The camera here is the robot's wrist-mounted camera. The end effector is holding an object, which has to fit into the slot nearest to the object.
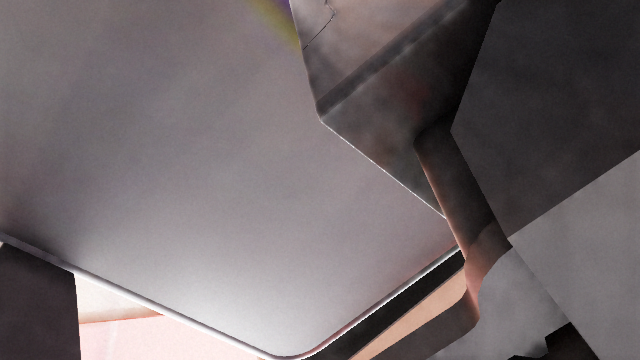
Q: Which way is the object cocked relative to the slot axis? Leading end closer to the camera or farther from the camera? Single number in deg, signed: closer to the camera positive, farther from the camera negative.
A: +2.6
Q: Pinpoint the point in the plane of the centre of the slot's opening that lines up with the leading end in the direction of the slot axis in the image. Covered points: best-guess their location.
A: [410, 282]
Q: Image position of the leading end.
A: [399, 277]
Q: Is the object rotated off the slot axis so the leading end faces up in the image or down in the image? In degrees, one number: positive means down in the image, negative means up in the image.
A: +3.6
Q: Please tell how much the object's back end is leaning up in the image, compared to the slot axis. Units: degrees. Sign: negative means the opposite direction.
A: +3.6
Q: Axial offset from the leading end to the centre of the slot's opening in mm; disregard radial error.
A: 4.6 mm
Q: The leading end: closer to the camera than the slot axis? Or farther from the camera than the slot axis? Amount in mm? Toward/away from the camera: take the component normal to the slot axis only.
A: Farther, 0.1 mm
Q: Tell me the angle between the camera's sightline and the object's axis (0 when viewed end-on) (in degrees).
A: 42.9 deg
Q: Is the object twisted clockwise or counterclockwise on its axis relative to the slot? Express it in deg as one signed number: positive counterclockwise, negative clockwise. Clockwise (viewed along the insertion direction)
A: -2.7
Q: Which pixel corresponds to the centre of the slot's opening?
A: [410, 283]
